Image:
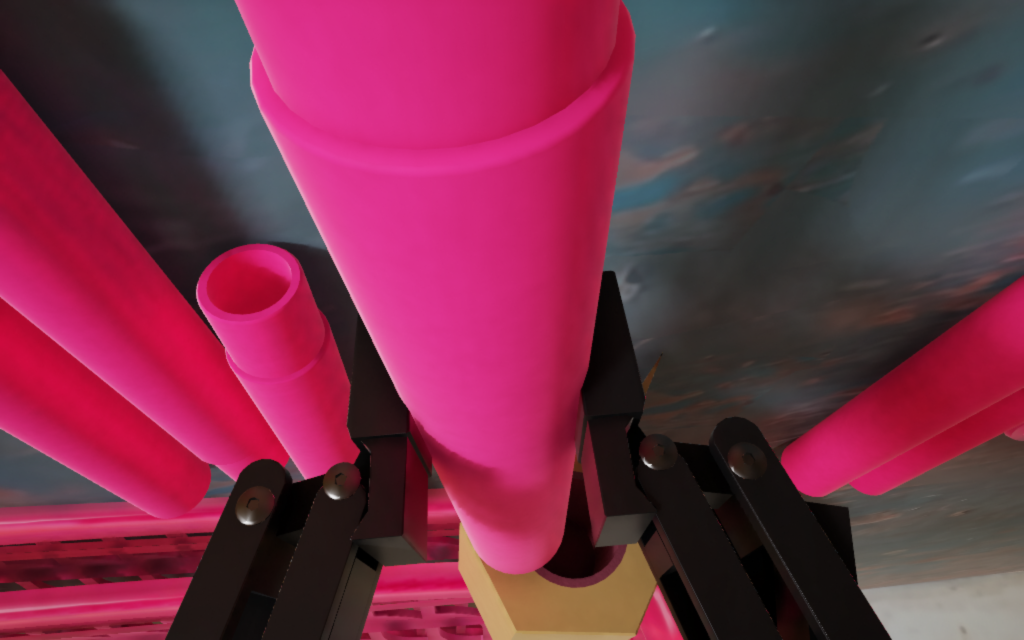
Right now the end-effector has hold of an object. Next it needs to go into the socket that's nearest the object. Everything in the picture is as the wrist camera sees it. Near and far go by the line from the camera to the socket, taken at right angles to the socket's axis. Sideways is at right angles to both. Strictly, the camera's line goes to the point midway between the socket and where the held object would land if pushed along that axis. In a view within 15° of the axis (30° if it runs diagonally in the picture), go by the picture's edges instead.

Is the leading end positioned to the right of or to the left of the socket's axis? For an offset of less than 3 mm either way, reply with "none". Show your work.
Leading end at (516, 523), socket at (571, 526)
Gap along the axis ≈ 1.8 mm
Pushed straight in, it lands at (515, 525)
Its miss has a component of 51.4 px to the left
Scale that way ≈ 3.75 px/mm
Offset = 51.4 / 3.75 = 13.7 mm
=> Left
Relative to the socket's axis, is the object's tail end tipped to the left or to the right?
Left
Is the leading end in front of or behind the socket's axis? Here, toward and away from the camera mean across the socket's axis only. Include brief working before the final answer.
Leading end at (516, 523), socket at (571, 526)
Gap along the axis ≈ 1.8 mm
Pushed straight in, it lands at (515, 525)
Its miss has a component of 24.5 px toward the viewer
Scale that way ≈ 3.66 px/mm
Offset = 24.5 / 3.66 = 6.7 mm
=> In front
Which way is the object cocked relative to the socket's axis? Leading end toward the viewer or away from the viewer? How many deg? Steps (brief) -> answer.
Leading end at (516, 523)
50 mm back along its center line: (507, 465)
If it were straight, that would be at (537, 453)
The difference has a component of 23.0 px toward the viewer
At about 4.77 px/mm, that's 23.0 / 4.77 = 4.8 mm
Its tail end leans asin(4.8 / 50) = 6° that way, so its leading end points away from the viewer
=> Away, 6 degrees
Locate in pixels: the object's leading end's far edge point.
(536, 479)
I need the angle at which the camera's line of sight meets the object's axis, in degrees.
13 degrees
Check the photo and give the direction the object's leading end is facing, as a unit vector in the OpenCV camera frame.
[0.04, 0.52, 0.86]
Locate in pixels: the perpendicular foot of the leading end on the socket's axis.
(572, 524)
